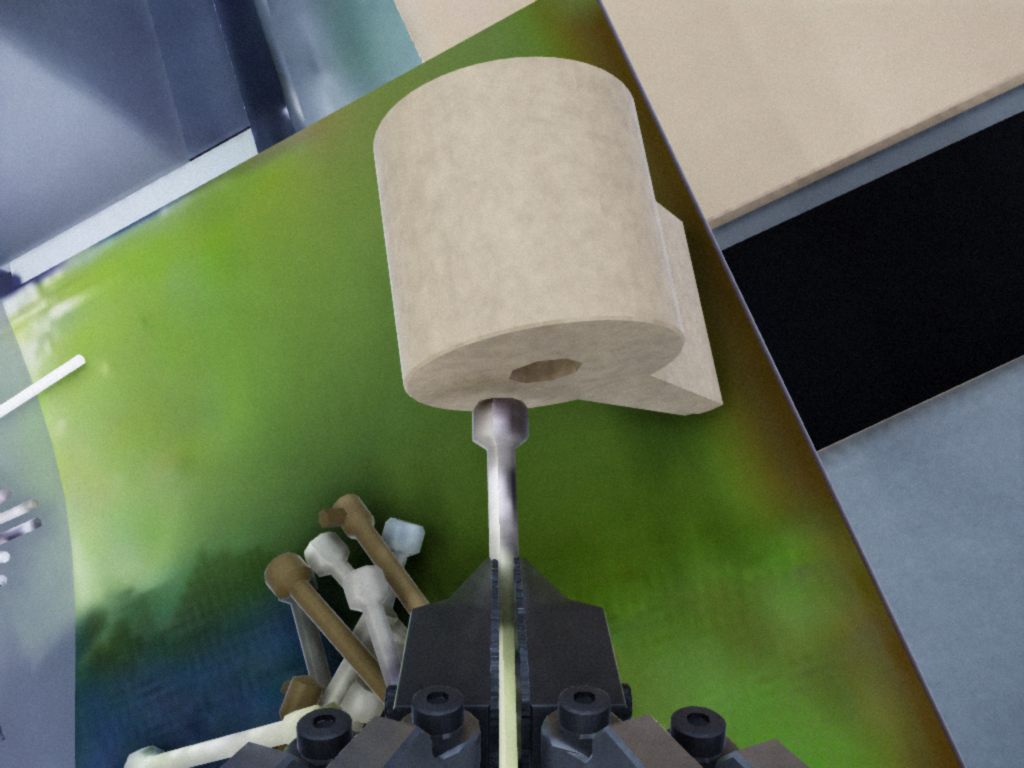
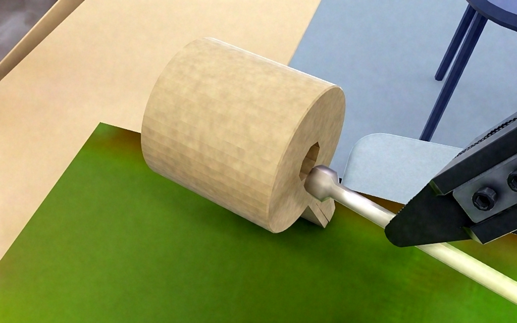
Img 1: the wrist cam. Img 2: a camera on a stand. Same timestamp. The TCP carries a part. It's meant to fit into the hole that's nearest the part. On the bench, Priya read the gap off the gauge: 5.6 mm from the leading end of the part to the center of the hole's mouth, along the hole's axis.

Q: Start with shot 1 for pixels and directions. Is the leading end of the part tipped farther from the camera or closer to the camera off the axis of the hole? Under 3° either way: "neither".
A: neither
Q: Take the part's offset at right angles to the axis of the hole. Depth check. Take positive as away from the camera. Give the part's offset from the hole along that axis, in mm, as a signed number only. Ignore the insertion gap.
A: -3
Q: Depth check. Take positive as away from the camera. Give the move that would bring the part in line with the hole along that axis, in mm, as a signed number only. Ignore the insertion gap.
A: +3
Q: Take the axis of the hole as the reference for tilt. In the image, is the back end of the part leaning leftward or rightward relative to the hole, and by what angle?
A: Leftward, 6.9°
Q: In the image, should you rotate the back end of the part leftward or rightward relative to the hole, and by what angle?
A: Rightward, 6.9°
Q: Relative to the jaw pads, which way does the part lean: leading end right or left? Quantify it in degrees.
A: 1.6° left
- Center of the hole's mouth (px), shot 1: (545, 371)
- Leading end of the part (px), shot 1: (499, 403)
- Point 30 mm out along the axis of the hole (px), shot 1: (571, 521)
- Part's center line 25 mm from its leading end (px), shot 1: (503, 533)
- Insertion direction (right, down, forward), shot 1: [-0.15, -0.95, 0.27]
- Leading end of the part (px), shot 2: (311, 177)
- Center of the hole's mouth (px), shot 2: (309, 161)
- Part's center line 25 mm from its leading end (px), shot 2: (377, 214)
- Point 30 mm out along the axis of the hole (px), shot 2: (389, 197)
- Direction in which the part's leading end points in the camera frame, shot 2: [-0.77, -0.45, 0.44]
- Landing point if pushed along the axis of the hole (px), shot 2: (296, 170)
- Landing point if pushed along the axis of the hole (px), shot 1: (495, 375)
